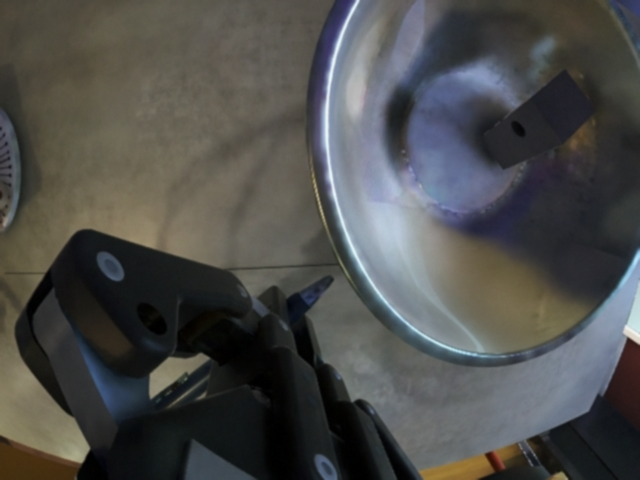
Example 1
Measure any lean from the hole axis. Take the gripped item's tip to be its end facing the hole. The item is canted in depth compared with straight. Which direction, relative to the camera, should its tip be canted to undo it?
Toward the camera

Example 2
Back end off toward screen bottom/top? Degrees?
Toward screen bottom, 2°

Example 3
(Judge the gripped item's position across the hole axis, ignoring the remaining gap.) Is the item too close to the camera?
Yes.
